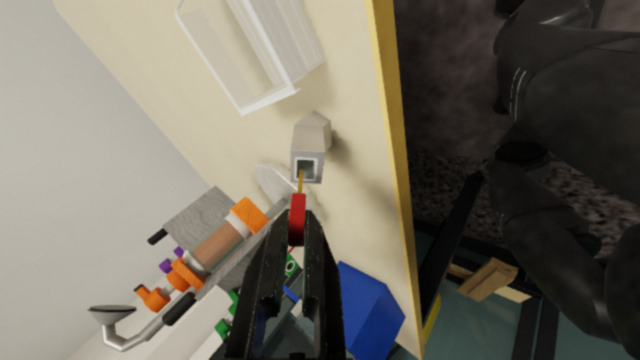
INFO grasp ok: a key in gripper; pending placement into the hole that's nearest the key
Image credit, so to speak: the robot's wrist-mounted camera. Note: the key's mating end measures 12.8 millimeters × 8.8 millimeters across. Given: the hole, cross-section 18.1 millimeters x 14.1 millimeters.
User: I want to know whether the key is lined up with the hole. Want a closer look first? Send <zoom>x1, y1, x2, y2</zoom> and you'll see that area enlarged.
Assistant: <zoom>240, 120, 340, 220</zoom>
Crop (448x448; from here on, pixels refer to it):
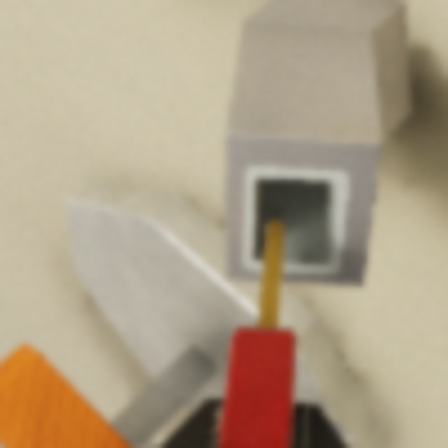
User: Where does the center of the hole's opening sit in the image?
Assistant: (294, 222)
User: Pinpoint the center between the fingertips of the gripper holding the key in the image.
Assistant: (262, 411)
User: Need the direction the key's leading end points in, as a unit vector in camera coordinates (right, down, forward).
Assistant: [-0.01, -0.66, 0.75]
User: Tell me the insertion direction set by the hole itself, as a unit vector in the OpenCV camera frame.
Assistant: [-0.03, -0.63, 0.77]
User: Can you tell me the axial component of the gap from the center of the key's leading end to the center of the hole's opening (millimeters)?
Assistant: 0.9 mm
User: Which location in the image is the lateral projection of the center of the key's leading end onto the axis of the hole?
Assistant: (294, 225)
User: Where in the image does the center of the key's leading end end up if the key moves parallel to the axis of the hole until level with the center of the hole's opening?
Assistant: (276, 232)
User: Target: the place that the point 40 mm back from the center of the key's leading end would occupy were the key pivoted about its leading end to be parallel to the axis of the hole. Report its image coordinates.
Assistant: (264, 406)
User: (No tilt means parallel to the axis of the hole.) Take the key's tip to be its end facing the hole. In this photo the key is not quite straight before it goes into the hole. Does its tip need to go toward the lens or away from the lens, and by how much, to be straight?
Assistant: Away from the lens, 2°
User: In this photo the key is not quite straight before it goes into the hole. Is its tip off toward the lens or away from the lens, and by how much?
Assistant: Toward the lens, 2°
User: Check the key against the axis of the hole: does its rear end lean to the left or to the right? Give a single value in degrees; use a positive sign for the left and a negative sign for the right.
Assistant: 1
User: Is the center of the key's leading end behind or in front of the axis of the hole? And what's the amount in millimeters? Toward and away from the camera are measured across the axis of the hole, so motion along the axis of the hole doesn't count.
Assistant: behind, 2.3 mm
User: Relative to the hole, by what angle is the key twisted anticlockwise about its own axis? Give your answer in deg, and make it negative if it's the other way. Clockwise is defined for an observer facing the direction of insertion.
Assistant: 2
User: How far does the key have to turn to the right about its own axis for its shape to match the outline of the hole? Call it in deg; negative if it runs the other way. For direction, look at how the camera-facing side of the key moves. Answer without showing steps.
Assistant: 2
